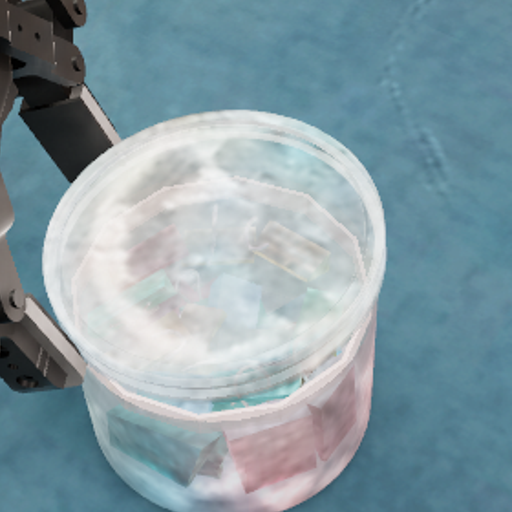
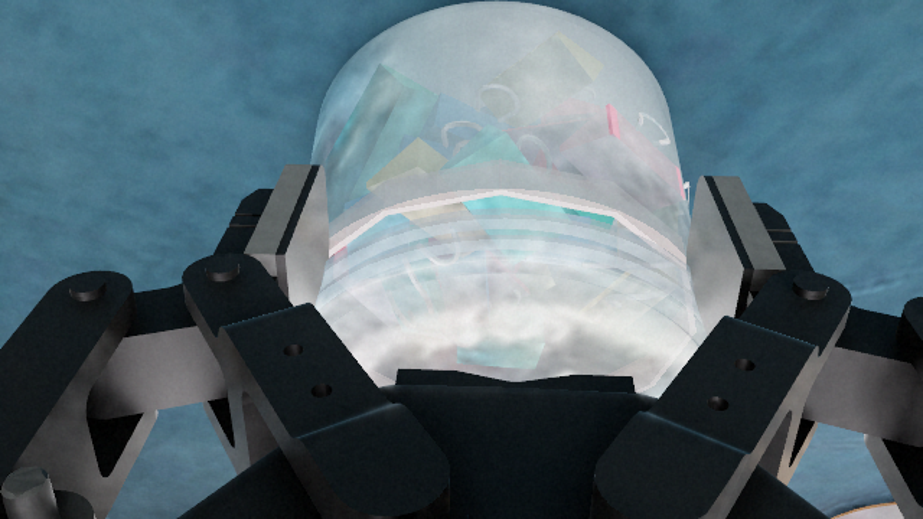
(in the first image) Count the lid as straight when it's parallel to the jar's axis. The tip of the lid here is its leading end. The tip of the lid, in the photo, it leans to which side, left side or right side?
right
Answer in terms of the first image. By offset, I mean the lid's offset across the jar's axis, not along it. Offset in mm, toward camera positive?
-1.5 mm
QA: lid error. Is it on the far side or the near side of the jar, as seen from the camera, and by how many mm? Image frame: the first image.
Far side, 1.5 mm
